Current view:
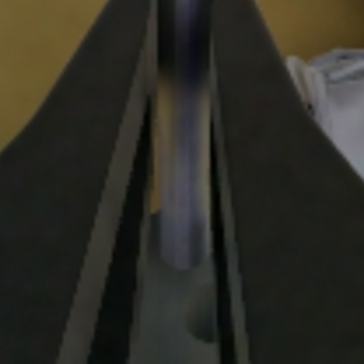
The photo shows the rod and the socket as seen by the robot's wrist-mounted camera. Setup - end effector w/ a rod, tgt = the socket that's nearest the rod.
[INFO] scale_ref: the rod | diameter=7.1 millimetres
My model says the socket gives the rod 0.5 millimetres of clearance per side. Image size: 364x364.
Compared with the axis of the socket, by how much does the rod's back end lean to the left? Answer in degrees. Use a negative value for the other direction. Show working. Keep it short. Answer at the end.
Leading end at [185, 251]
30 mm back along its center line: [184, 78]
If it were straight, that would be at [188, 79]
The difference has a component of 3.7 px to the left
At about 7.86 px/mm, that's 3.7 / 7.86 = 0.5 mm
Its back end leans asin(0.5 / 30) = 1° that way, so its leading end points to the right
Answer: 1
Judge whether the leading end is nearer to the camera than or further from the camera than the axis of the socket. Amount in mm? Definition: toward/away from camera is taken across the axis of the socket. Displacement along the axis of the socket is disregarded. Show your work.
Leading end at [185, 251], socket at [214, 311]
Gap along the axis ≈ 0.4 mm
Pushed straight in, it lands at [185, 253]
Its miss has a component of 59.1 px further from the camera
Scale that way ≈ 6.98 px/mm
Offset = 59.1 / 6.98 = 8.5 mm
Answer: further, 8.5 mm
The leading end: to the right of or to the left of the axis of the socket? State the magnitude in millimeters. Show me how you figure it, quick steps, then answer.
Leading end at [185, 251], socket at [214, 311]
Gap along the axis ≈ 0.4 mm
Pushed straight in, it lands at [185, 253]
Its miss has a component of 29.6 px to the left
Scale that way ≈ 7.41 px/mm
Offset = 29.6 / 7.41 = 4.0 mm
Answer: left, 4.0 mm
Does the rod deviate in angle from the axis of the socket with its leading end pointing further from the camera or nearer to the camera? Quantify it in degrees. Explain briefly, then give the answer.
If it were straight, the rod would be seen about 39° from end-on
It's seen about 39° from end-on
Its back end leans 39 - 39 = 0°
Answer: 0°
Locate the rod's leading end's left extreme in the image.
[160, 251]
